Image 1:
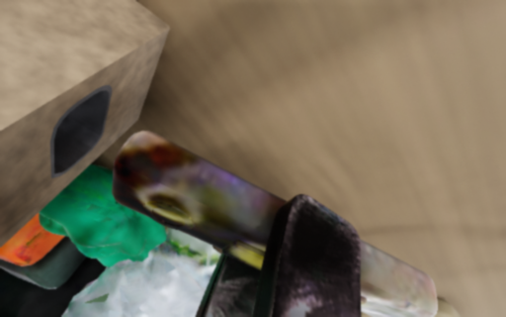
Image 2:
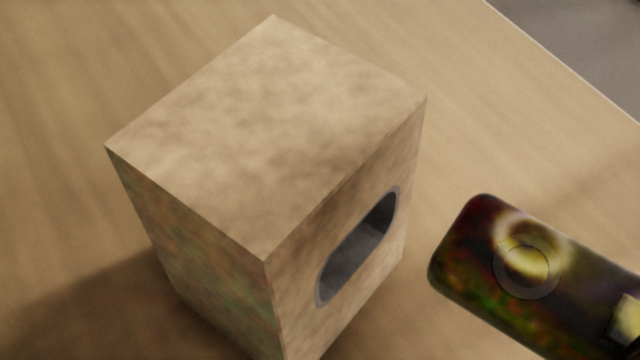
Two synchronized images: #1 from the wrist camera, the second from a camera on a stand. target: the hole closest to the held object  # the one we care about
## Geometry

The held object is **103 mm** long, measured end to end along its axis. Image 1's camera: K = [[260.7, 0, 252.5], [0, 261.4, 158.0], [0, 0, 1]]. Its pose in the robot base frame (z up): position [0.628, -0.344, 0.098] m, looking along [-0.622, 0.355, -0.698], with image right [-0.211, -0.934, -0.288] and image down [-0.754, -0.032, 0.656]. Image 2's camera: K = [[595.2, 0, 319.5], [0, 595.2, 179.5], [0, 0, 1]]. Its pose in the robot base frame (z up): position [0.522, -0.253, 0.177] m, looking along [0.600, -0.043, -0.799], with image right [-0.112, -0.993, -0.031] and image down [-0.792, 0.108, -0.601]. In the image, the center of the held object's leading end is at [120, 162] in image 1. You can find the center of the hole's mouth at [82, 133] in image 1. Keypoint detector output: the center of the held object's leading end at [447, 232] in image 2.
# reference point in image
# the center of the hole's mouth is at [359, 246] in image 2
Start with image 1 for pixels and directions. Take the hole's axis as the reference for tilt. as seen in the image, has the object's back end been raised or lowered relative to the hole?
it's been raised.
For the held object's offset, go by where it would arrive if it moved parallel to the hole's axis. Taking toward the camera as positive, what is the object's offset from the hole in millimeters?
13.9 mm
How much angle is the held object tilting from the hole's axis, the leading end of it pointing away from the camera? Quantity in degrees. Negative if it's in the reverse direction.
1
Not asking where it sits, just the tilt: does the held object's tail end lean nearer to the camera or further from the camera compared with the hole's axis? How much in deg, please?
nearer, 1°
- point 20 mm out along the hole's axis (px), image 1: [140, 169]
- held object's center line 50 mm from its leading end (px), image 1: [278, 238]
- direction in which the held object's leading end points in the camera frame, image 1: [-0.86, -0.46, -0.20]
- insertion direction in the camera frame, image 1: [-0.81, -0.56, -0.19]
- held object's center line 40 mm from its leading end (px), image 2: [616, 331]
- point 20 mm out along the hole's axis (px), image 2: [429, 292]
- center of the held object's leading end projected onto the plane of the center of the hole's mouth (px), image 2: [388, 196]
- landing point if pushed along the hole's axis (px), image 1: [61, 126]
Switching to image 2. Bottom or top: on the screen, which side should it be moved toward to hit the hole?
bottom
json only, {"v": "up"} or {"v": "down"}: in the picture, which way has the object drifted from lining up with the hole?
{"v": "up"}
